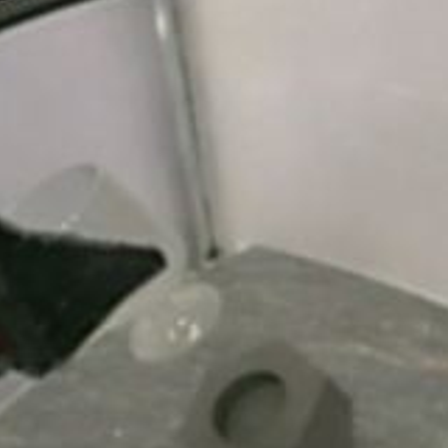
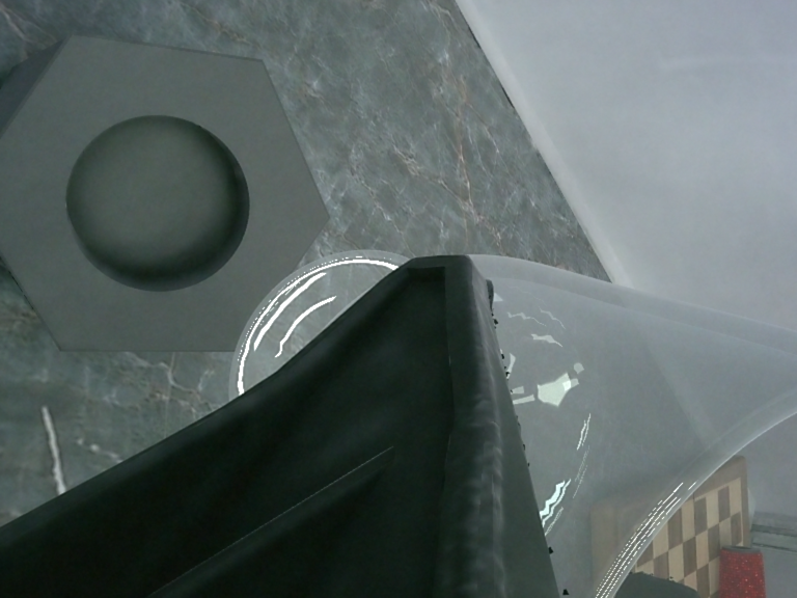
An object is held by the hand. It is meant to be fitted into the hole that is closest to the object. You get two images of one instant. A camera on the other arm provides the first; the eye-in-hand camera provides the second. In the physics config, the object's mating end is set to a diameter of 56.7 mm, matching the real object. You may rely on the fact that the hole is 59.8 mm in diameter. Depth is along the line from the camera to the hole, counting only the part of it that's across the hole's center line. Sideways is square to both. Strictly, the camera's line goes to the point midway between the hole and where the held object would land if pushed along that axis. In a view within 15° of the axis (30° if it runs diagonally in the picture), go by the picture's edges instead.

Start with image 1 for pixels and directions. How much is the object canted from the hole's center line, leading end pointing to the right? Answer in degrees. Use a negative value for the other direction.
-5
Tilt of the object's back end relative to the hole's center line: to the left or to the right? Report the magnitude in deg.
right, 5°
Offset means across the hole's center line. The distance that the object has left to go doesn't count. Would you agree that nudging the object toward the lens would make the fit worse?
Yes
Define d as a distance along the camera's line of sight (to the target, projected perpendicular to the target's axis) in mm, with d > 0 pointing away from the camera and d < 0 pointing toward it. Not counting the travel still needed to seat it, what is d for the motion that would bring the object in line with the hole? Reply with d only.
28.8
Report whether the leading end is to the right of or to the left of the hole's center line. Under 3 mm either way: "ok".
right
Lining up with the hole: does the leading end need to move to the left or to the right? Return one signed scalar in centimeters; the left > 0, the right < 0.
1.54
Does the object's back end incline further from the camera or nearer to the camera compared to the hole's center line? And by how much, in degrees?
further, 2°
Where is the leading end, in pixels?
(176, 323)
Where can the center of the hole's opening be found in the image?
(247, 405)
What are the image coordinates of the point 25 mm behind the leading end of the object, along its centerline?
(150, 300)
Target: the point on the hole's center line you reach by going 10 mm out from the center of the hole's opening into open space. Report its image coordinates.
(240, 399)
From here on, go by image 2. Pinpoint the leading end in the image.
(354, 376)
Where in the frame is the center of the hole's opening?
(161, 205)
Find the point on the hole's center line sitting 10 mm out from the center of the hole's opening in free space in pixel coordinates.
(164, 210)
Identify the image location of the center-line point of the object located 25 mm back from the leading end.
(404, 413)
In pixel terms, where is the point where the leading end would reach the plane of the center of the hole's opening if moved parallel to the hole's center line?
(241, 255)
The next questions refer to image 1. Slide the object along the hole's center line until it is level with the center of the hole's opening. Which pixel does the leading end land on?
(286, 407)
